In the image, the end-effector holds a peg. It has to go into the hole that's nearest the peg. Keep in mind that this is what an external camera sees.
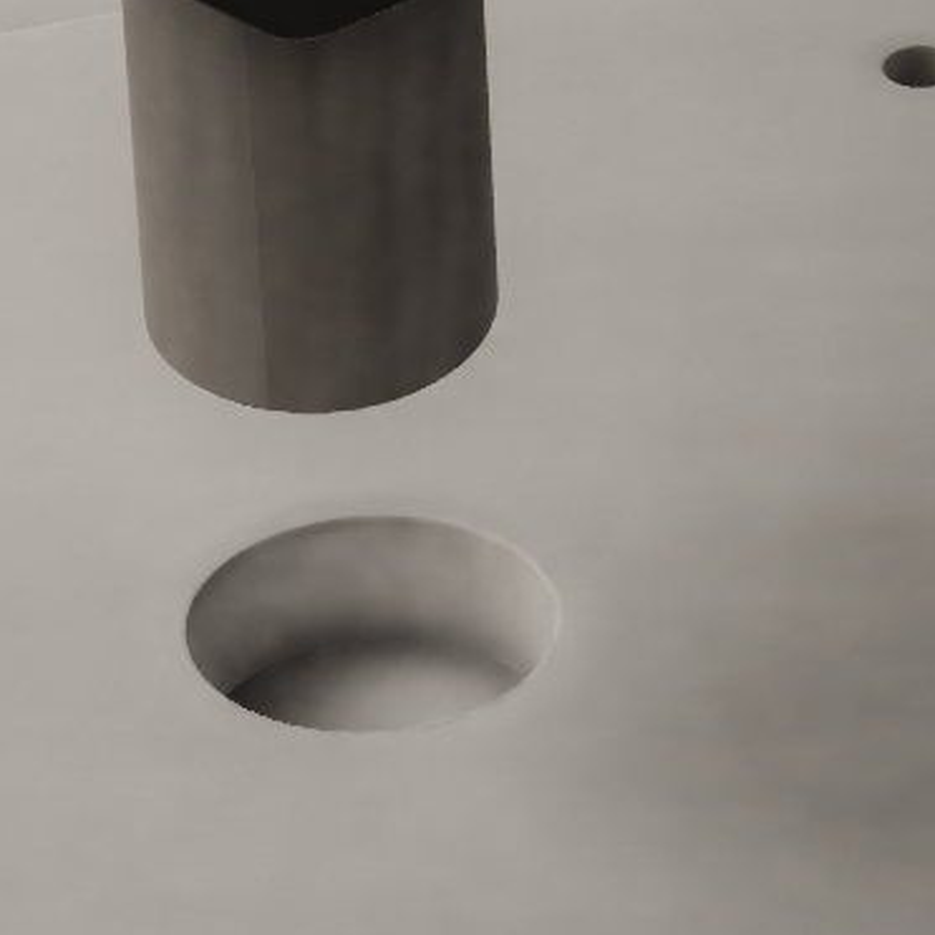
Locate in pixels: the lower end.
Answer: (321, 309)

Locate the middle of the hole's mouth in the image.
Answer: (371, 620)

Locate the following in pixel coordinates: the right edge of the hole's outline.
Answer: (556, 609)

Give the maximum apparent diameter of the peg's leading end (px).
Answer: 355

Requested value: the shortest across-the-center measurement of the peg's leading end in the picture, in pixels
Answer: 220

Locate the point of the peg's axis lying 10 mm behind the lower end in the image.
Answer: (310, 135)

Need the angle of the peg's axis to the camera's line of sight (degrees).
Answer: 51.5

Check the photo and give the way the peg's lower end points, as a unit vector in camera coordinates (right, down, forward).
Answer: [0.06, 0.78, 0.62]

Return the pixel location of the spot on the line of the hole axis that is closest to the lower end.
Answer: (348, 237)

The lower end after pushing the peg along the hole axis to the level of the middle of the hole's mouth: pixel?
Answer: (345, 694)

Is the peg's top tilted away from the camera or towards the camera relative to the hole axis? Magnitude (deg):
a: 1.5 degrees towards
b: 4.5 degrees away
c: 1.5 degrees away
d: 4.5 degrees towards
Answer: d

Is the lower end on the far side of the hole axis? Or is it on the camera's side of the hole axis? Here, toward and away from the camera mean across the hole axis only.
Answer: Camera's side

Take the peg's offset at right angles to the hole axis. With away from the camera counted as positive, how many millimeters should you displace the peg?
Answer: 5.8 mm

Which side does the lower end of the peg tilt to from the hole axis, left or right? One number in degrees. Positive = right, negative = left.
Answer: -0.1

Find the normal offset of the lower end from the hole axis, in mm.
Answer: 5.9
